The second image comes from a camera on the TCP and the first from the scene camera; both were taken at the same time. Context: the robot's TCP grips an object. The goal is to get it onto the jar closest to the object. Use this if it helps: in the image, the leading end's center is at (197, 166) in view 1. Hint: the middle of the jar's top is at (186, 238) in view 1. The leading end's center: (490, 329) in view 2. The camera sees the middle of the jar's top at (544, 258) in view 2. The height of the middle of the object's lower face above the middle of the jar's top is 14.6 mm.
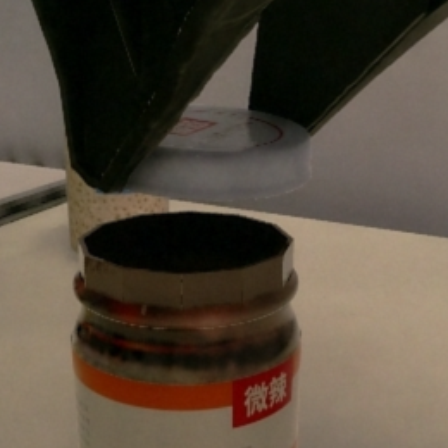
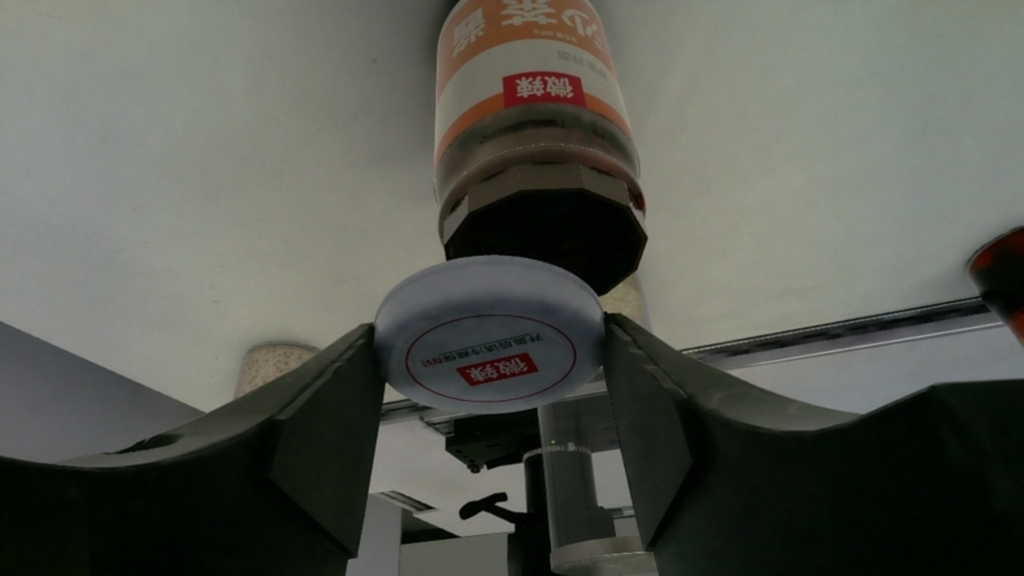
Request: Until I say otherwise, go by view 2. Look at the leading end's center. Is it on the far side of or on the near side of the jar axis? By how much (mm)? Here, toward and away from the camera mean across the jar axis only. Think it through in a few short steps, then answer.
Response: View 2: leading end at (490, 329), jar at (544, 258)
View 1: leading end at (197, 166), jar at (186, 238)
Let g be the gap along the axis, d the offset away from view 2's camera, and s the offset to the right in view 2
s ≈ -16.5 mm
In view 2 it looks 17.7 mm out along the axis: 0.8 g + 0.59 d + 0.04 s = 17.7
In view 1 it looks 3.4 mm across the axis (right is positive): -0.72 d - 0.7 s = 3.4
Solving: g = 14.6 mm, d = 11.3 mm
Answer: 11.3 mm to the far side
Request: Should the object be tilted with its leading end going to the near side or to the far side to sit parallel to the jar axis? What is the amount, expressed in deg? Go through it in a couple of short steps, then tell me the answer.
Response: Leading end at (490, 329)
10 mm back along its center line: (491, 360)
If it were straight, that would be at (491, 362)
The difference has a component of 1.2 px to the near side
At about 1.68 px/mm, that's 1.2 / 1.68 = 0.7 mm
Its back end leans asin(0.7 / 10) = 4° that way, so its leading end points to the far side
Answer: 4° to the near side
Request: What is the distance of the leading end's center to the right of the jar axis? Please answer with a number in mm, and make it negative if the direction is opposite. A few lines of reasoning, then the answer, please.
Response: Leading end at (490, 329), jar at (544, 258)
Gap along the axis ≈ 14.6 mm
Pushed straight on, it lands at (488, 286)
Its miss has a component of 58.1 px left
Scale that way ≈ 3.53 px/mm
Offset = 58.1 / 3.53 = 16.5 mm
Answer: -16.5
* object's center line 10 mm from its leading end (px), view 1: (199, 130)
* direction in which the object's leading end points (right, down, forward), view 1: [-0.07, 0.92, 0.38]
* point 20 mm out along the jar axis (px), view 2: (552, 321)
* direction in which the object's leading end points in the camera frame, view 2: [-0.05, -0.79, 0.62]
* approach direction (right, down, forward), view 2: [-0.06, -0.83, 0.56]
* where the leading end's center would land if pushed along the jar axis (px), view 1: (198, 217)
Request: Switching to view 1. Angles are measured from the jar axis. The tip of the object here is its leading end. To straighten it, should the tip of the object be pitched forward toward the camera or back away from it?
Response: The tip should be pitched forward toward the camera.
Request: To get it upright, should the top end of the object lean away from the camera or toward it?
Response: away
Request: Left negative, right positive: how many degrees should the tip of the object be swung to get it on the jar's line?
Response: 3°
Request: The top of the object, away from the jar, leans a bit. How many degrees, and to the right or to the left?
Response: 3° to the right
